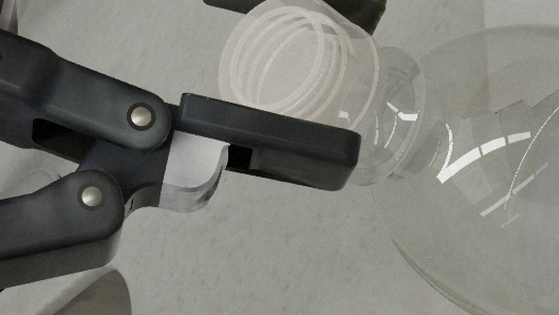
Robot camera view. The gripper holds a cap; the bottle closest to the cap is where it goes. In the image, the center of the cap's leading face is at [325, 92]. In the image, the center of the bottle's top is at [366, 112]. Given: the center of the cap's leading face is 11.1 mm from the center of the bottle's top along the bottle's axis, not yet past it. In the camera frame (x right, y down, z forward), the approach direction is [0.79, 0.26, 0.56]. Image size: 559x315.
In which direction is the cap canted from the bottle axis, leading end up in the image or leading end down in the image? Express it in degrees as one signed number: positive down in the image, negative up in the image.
10

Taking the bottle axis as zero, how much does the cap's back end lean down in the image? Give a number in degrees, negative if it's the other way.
-10

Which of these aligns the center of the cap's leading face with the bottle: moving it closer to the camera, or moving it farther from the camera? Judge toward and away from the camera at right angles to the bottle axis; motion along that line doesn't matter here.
Closer

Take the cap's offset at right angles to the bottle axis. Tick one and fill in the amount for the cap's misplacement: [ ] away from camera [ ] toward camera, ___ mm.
Away from camera, 1 mm

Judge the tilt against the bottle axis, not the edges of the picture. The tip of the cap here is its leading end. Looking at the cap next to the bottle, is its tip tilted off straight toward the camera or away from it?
Its tip is tilted off away from the camera.

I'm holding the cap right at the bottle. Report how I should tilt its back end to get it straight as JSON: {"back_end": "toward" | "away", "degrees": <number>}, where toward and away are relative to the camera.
{"back_end": "away", "degrees": 14}
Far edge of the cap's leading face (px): [276, 71]
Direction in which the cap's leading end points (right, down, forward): [0.57, 0.34, 0.75]
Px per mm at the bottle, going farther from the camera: 2.7
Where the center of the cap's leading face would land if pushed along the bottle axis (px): [365, 107]
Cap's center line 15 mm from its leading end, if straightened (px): [269, 71]
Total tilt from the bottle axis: 17°
